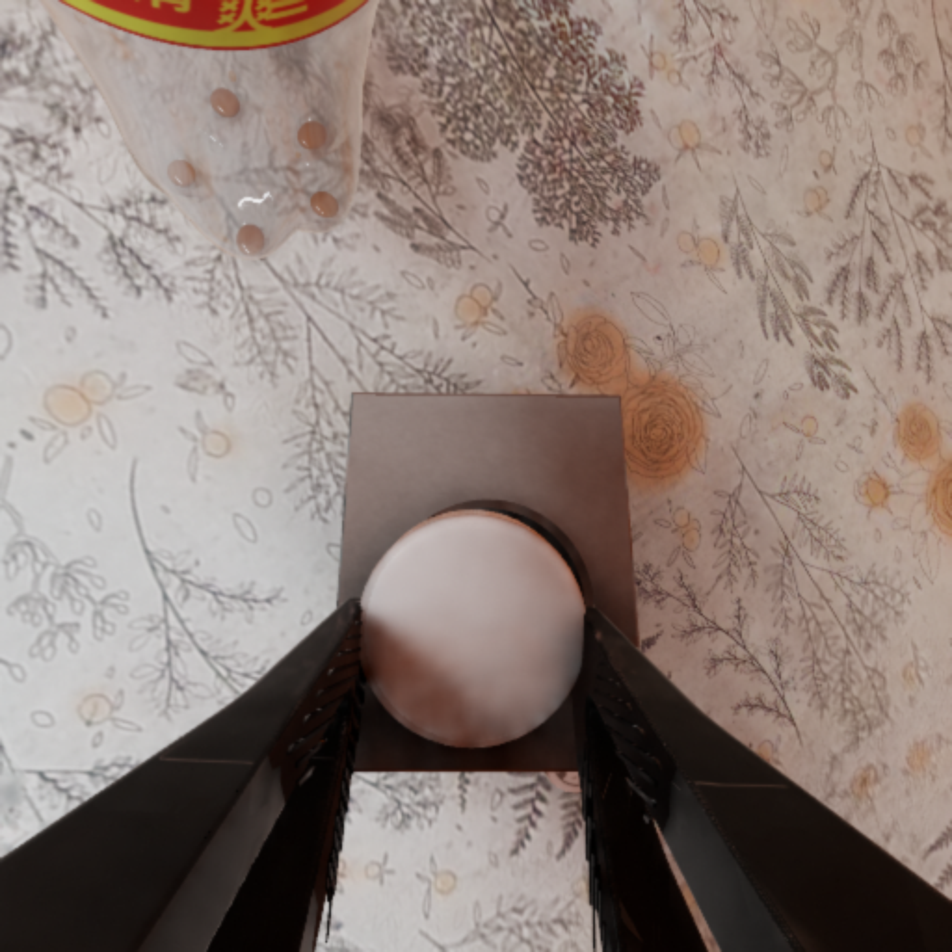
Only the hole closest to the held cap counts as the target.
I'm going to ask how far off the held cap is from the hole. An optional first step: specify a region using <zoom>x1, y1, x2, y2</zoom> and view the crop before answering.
<zoom>250, 470, 660, 880</zoom>
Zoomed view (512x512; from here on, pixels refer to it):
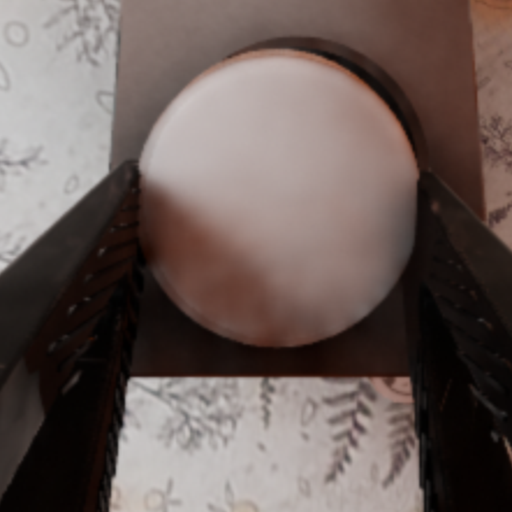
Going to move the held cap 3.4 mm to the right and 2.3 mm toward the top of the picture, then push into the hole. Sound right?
No. Tilt the held cap's back end 13° toward the top of the picture, pivoting on its leading end. Then make that move, and guide it straight in.
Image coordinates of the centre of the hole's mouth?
[298, 165]
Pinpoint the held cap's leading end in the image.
[277, 179]
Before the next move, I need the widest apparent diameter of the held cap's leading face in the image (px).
263 px
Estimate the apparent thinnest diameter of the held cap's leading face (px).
257 px
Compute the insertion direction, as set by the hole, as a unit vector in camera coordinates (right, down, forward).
[-0.02, 0.27, 0.96]
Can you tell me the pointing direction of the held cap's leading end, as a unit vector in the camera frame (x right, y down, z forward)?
[-0.02, 0.05, 1.00]
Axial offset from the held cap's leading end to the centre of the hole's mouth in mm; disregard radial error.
Unclear from nearly end-on: roughly 2 to 14 mm. A look from the side would settle it.
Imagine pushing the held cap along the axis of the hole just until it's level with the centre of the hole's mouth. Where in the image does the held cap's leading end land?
[276, 180]
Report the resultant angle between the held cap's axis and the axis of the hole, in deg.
13°
